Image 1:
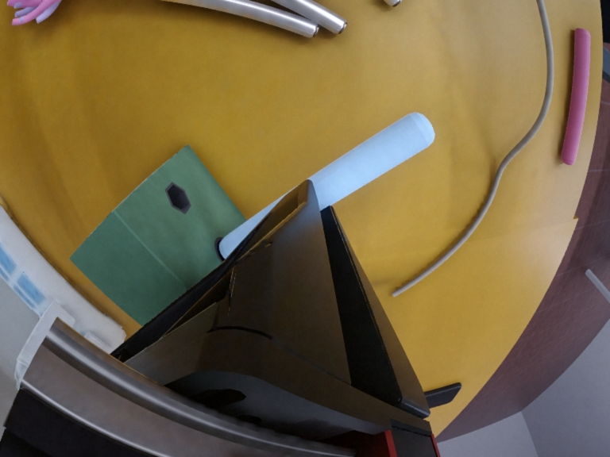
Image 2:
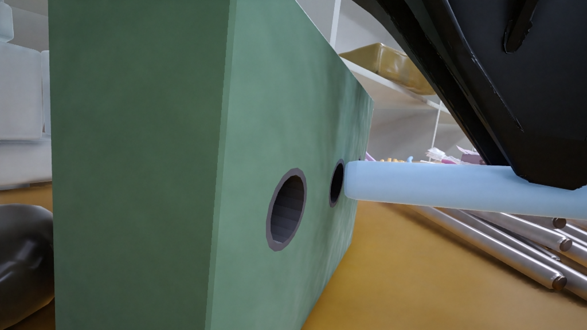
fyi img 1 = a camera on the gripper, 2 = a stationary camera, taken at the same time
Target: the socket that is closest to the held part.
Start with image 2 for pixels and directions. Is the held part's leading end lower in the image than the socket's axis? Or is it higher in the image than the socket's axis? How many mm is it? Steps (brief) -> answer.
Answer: Leading end at (345, 179), socket at (337, 183)
Gap along the axis ≈ 2.4 mm
Pushed straight in, it lands at (338, 178)
Its miss has a component of 5.4 px toward the top of the picture
Scale that way ≈ 2.97 px/mm
Offset = 5.4 / 2.97 = 1.8 mm
Answer: Higher, 1.8 mm
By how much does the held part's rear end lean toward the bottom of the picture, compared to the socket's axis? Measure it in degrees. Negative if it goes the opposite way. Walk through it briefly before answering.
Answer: Leading end at (345, 179)
50 mm back along its center line: (534, 191)
If it were straight, that would be at (546, 218)
The difference has a component of 26.2 px toward the top of the picture
At about 3.88 px/mm, that's 26.2 / 3.88 = 6.8 mm
Its rear end leans asin(6.8 / 50) = 8° that way, so its leading end points toward the bottom of the picture
Answer: -8
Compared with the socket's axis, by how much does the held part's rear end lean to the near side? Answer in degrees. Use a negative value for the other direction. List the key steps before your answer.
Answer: If it were straight, the held part would be seen about 78° from end-on
It's seen about 85° from end-on
Its rear end leans 85 - 78 = 7° to the far side, so its leading end points to the near side
Answer: -7
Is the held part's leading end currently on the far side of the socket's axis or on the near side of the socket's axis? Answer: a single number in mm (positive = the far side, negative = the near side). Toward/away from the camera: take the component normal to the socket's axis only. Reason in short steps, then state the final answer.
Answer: Image 2: leading end at (345, 179), socket at (337, 183)
Image 1: leading end at (228, 251), socket at (226, 253)
Let g be the gap along the axis, d the offset away from image 2's camera, and s the offset downward in image 2
s ≈ -1.8 mm
In image 2 it looks 2.5 mm out along the axis: 0.97 g + 0.23 d = 2.5
In image 1 it looks -0.1 mm across the axis (down is positive): -0.96 d - 0.27 s = -0.1
Solving: g = 2.4 mm, d = 0.6 mm
Answer: 0.6
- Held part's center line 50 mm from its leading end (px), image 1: (311, 197)
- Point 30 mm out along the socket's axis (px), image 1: (277, 226)
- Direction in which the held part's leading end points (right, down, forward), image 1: [-0.78, 0.47, 0.41]
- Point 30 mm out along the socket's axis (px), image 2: (440, 204)
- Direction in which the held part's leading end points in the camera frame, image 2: [-0.95, -0.05, 0.30]
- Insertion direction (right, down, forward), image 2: [-0.89, -0.17, 0.42]
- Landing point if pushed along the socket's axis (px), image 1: (224, 253)
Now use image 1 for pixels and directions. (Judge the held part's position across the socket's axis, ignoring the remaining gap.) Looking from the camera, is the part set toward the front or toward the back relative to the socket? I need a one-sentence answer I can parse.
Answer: It is set toward the front.
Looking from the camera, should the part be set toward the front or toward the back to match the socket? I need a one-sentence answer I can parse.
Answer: It should be set toward the back.
